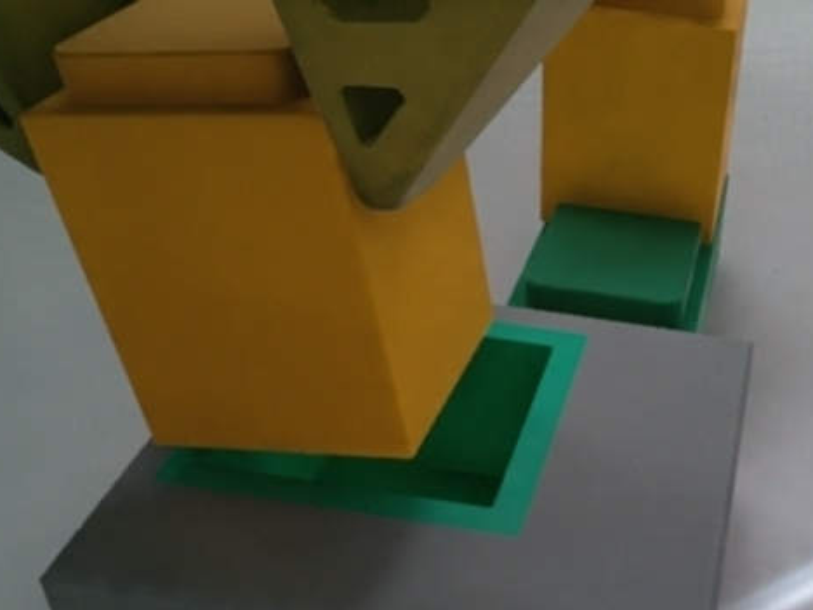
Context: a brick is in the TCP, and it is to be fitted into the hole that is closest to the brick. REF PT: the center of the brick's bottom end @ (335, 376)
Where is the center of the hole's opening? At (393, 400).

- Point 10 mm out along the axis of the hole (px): (387, 335)
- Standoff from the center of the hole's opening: 6.8 mm
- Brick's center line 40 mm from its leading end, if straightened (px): (294, 51)
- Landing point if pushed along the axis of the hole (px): (341, 420)
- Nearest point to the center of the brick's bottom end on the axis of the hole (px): (389, 356)
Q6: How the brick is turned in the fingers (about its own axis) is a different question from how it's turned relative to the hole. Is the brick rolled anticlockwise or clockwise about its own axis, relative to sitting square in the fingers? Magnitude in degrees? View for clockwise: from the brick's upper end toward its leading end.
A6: Anticlockwise, 5.2°
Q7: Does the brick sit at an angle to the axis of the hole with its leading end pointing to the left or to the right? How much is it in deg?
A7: Right, 7.6°
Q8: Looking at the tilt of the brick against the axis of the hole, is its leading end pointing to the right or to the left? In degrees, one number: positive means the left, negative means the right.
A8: -7.6
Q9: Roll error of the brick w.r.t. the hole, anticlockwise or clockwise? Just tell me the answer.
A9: Clockwise
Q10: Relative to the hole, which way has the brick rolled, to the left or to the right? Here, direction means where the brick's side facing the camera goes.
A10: Left
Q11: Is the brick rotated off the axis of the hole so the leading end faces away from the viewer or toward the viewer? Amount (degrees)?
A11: Toward, 4.9°
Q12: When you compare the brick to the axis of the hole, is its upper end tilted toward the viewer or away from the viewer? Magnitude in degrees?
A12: Away, 4.9°
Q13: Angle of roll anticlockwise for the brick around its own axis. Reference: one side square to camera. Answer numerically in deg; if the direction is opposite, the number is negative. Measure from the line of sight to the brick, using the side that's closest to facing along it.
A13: -30.8
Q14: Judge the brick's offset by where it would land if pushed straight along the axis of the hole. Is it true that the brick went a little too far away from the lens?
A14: No
